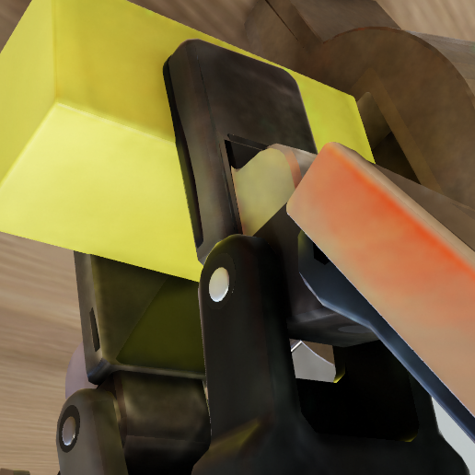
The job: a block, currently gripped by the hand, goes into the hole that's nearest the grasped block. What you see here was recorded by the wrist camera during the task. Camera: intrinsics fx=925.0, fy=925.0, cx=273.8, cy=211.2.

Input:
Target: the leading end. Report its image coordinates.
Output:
[322, 200]
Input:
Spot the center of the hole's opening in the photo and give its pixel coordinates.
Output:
[355, 201]
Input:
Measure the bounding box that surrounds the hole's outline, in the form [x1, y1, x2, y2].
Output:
[283, 87, 441, 311]
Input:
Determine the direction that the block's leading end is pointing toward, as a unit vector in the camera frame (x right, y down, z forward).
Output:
[0.80, 0.25, 0.54]
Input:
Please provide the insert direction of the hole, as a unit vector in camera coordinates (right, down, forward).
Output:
[0.78, -0.01, 0.63]
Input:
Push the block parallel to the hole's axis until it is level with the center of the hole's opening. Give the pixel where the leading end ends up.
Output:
[357, 200]
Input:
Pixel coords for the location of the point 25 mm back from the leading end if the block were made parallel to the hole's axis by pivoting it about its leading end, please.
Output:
[211, 200]
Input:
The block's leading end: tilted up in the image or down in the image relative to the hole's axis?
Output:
Down
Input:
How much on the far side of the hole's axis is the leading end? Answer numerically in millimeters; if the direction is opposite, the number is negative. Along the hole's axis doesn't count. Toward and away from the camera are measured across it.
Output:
-0.6
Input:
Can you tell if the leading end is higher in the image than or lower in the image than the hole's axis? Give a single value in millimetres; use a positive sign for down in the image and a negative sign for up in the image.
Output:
-0.2
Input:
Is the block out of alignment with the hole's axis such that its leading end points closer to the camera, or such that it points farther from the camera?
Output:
Closer
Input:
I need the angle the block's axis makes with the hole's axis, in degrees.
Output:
16
